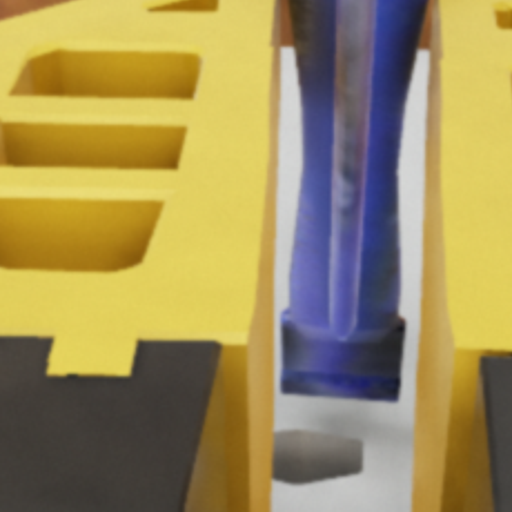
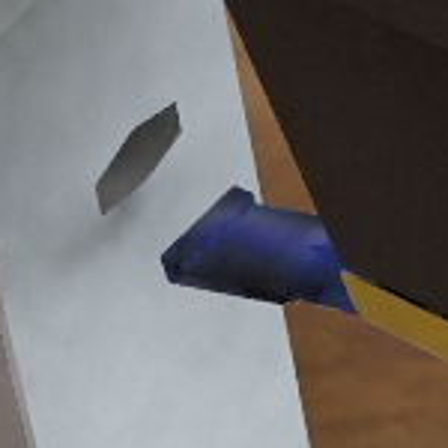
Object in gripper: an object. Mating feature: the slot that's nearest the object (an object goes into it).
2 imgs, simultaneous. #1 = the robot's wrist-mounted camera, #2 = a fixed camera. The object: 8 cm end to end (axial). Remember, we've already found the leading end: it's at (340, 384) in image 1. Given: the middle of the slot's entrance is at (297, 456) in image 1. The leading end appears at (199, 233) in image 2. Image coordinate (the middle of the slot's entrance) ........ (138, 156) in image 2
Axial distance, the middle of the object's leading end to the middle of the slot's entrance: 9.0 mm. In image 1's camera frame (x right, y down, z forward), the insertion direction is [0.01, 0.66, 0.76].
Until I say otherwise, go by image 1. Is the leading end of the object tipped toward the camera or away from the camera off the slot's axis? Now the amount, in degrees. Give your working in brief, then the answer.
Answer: Leading end at (340, 384)
50 mm back along its center line: (352, 108)
If it were straight, that would be at (344, 26)
The difference has a component of 76.8 px toward the camera
At about 9.82 px/mm, that's 76.8 / 9.82 = 7.8 mm
Its rear end leans asin(7.8 / 50) = 9° that way, so its leading end points away from the camera
=> Away, 9 deg

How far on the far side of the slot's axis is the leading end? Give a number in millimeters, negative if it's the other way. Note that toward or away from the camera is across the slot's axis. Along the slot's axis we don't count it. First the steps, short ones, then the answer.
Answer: Image 1: leading end at (340, 384), slot at (297, 456)
Image 2: leading end at (199, 233), slot at (138, 156)
Let g be the gap along the axis, d the offset away from image 1's camera, and s the offset to the right in image 1
s ≈ 4.1 mm
In image 1 it looks 6.7 mm out along the axis: 0.52 g + 0.85 d - 0.02 s = 6.7
In image 2 it looks 7.3 mm out along the axis: 0.85 g + 0.41 d - 0.33 s = 7.3
Solving: g = 9.0 mm, d = 2.5 mm
=> 2.5

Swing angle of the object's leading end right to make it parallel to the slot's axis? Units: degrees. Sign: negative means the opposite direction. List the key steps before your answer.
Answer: Leading end at (340, 384)
50 mm back along its center line: (352, 108)
If it were straight, that would be at (344, 26)
The difference has a component of 7.5 px right
At about 13.17 px/mm, that's 7.5 / 13.17 = 0.6 mm
Its rear end leans asin(0.6 / 50) = 1° that way, so its leading end points left
=> 1

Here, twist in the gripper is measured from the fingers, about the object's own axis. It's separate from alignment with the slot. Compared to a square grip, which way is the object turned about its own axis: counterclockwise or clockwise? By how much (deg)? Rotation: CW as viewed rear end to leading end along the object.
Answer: Clockwise, 2 deg
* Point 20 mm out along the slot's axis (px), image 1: (295, 340)
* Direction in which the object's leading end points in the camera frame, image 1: [0.00, 0.53, 0.85]
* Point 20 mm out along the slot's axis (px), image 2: (323, 219)
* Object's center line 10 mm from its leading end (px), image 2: (288, 253)
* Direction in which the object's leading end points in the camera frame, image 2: [-0.74, -0.14, 0.66]
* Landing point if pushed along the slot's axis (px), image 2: (117, 204)
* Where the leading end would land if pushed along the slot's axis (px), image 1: (339, 435)
